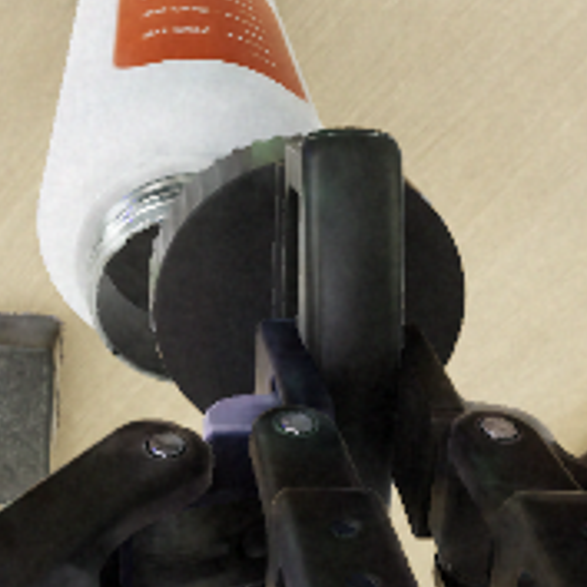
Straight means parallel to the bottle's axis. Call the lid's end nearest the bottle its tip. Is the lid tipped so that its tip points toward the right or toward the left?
Its tip points toward the left.
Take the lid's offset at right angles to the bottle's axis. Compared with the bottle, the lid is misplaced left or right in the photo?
Right
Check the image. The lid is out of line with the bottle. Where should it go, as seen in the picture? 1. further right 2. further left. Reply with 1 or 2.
2
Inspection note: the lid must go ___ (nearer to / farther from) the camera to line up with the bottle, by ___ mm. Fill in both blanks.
Farther from, 14.5 mm
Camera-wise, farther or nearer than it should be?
Nearer
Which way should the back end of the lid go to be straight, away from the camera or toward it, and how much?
Away from the camera, 14 degrees.
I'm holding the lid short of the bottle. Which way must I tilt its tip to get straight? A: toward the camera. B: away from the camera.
A
